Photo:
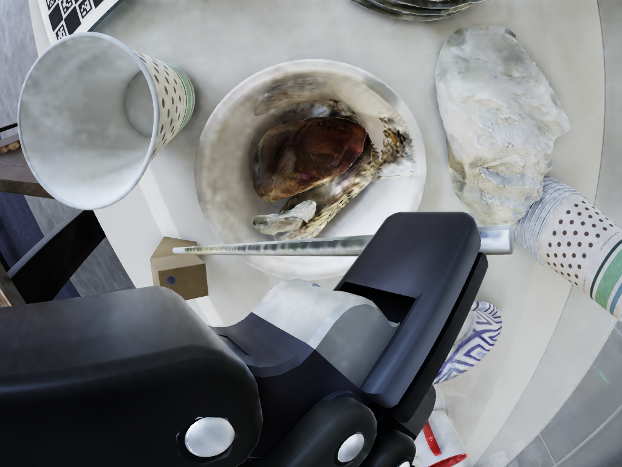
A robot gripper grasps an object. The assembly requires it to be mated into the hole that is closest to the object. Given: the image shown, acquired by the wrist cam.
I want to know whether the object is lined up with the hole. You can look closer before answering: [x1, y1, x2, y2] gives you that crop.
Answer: [120, 190, 230, 300]
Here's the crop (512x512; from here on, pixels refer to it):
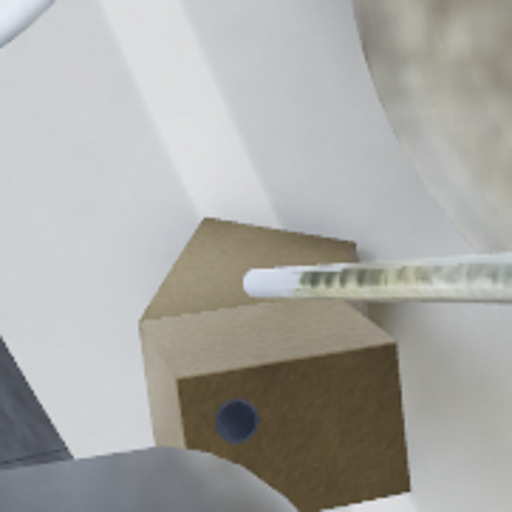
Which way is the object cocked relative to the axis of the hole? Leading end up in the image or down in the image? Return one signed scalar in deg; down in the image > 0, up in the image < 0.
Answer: 11.6
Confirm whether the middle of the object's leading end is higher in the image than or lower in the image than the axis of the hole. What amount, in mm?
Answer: higher, 22 mm
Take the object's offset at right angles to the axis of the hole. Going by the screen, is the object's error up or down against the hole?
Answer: The error is up on the screen.
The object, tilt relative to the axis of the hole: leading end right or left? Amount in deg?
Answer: left, 3.7°
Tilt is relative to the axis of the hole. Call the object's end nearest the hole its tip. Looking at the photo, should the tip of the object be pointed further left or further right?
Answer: It should be pointed further right.
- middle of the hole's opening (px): [237, 421]
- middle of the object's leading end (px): [256, 283]
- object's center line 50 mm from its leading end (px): [365, 281]
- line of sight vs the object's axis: 15.8°
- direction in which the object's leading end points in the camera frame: [-0.66, 0.05, 0.75]
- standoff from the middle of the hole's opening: 3 mm
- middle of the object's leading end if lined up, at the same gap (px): [241, 426]
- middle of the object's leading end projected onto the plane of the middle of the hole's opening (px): [252, 279]
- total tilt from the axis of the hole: 12.2°
